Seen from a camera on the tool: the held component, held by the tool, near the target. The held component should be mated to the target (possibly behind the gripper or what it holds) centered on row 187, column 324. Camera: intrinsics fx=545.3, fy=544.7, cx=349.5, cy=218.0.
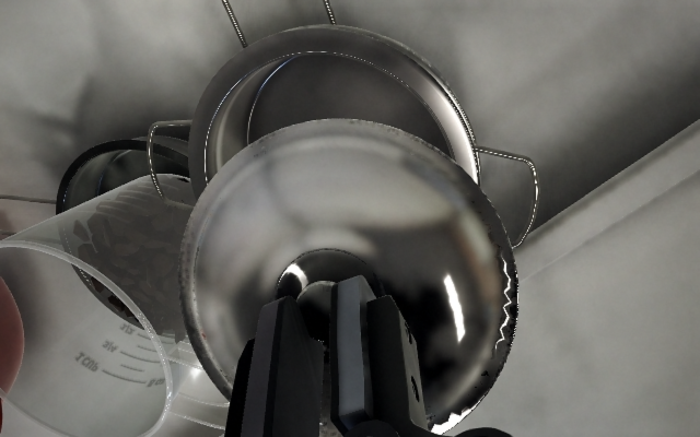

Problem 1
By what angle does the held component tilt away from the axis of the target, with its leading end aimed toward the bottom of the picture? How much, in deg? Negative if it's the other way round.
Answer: 17
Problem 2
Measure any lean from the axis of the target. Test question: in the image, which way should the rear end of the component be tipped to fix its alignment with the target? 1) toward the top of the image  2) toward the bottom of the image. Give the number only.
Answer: 2
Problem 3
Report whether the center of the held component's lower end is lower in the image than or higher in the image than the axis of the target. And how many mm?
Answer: Lower, 14 mm
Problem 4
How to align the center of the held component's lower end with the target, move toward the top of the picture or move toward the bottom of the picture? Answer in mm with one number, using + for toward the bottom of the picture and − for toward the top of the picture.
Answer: -14
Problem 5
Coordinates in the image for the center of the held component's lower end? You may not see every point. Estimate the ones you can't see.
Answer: [338, 294]
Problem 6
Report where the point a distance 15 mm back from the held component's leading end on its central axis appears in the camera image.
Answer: [325, 311]
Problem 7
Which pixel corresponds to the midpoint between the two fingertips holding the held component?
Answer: [326, 312]
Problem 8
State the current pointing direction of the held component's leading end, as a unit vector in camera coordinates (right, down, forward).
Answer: [0.19, -0.14, 0.97]
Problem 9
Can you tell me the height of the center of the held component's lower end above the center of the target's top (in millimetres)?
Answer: 38 mm
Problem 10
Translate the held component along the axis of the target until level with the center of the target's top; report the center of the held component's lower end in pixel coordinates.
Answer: [369, 231]
